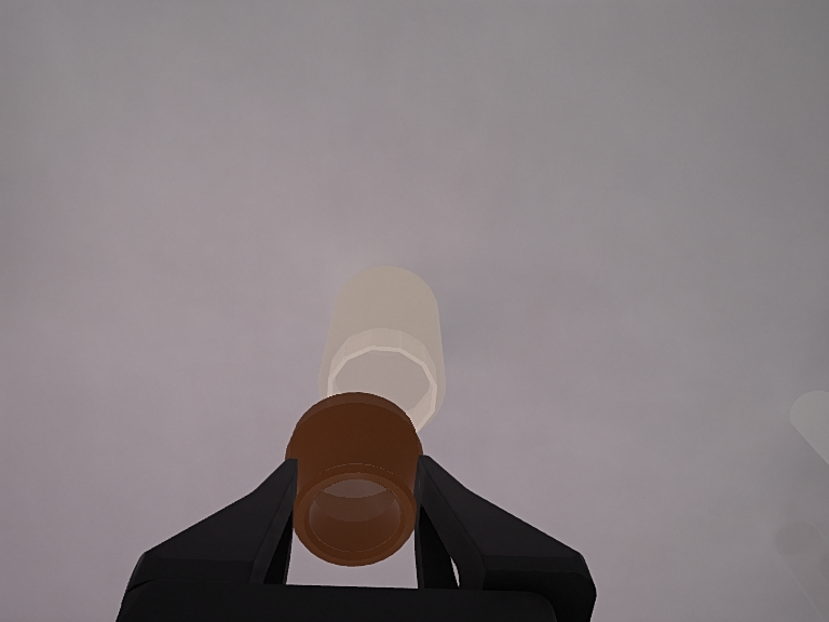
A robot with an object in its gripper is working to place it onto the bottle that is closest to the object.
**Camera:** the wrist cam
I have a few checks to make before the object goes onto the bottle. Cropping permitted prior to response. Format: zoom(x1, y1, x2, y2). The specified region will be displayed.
zoom(240, 270, 520, 550)
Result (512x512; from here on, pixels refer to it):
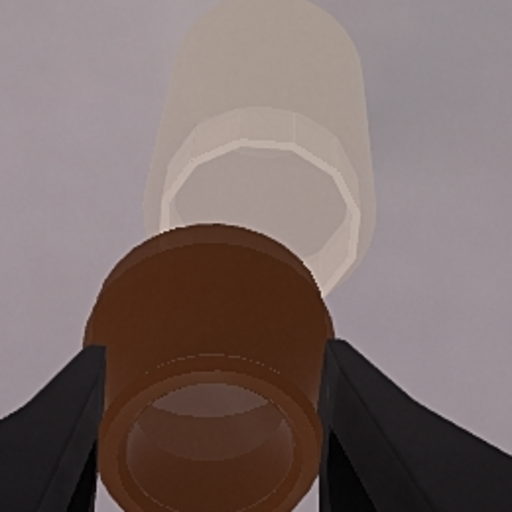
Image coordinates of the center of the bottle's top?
(259, 230)
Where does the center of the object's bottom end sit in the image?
(210, 323)
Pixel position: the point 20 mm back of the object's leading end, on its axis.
(210, 398)
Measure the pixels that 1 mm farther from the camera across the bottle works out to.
5.1
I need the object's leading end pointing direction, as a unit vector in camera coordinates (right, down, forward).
[-0.08, -0.41, 0.91]
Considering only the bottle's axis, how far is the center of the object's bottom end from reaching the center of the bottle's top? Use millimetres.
11 mm
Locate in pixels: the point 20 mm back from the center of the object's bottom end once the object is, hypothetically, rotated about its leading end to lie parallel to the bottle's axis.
(201, 397)
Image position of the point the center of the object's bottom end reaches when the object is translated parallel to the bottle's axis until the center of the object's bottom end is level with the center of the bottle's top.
(213, 289)
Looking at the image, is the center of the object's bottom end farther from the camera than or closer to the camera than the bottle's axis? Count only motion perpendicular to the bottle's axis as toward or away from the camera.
Farther
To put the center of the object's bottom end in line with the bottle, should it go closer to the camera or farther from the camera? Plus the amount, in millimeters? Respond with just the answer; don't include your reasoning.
13 mm closer
